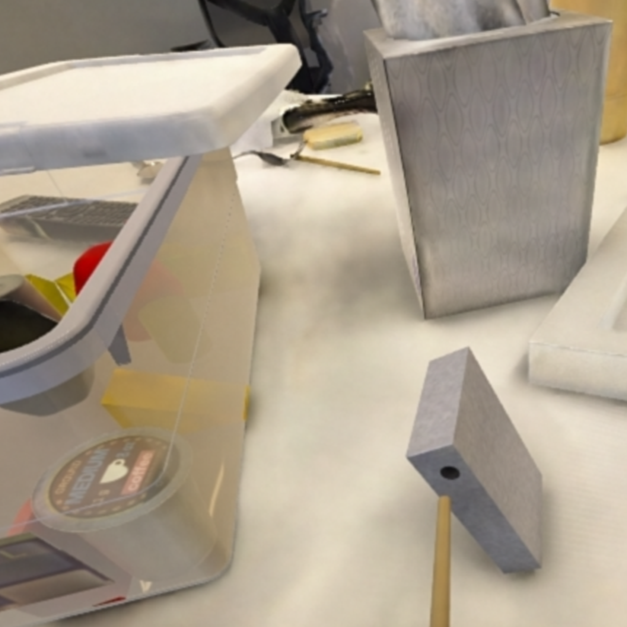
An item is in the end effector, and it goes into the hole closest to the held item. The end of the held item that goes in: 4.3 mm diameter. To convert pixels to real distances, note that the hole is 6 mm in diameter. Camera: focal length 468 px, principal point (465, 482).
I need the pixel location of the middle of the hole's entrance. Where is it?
(450, 473)
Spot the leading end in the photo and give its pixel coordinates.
(444, 500)
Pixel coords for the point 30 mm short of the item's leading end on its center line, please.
(441, 585)
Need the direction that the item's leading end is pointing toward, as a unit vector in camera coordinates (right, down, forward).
[-0.01, -0.66, 0.75]
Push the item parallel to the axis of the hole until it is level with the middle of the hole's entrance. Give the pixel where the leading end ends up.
(447, 479)
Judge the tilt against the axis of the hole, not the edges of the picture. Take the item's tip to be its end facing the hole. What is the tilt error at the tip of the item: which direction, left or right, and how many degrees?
Left, 5°
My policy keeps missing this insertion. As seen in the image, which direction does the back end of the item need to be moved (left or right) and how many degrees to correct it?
Left, 5 degrees
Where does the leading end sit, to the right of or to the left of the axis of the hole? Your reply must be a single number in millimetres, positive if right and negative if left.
-0.3
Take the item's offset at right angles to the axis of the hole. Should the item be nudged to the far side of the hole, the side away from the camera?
No
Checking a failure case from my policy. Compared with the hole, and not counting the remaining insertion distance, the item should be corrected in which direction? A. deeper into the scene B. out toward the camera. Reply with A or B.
B
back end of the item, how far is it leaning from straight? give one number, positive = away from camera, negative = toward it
-10°
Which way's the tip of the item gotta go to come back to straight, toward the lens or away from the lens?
Toward
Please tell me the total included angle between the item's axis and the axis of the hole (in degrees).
11°
